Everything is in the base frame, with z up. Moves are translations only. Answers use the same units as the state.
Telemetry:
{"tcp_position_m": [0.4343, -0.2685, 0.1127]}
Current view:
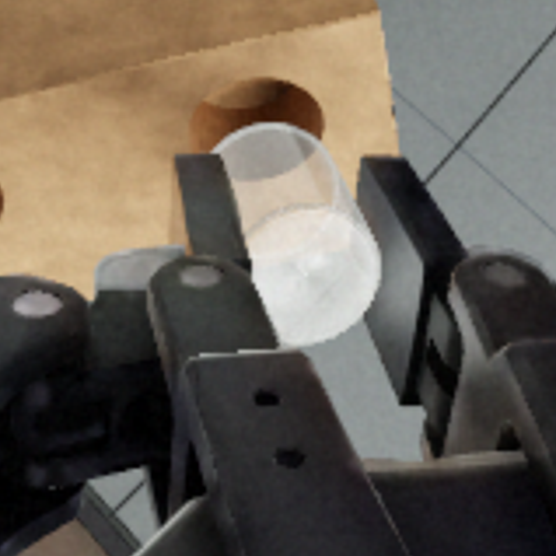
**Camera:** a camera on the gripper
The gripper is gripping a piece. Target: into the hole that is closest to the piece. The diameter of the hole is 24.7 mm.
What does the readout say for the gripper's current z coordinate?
0.1127 m
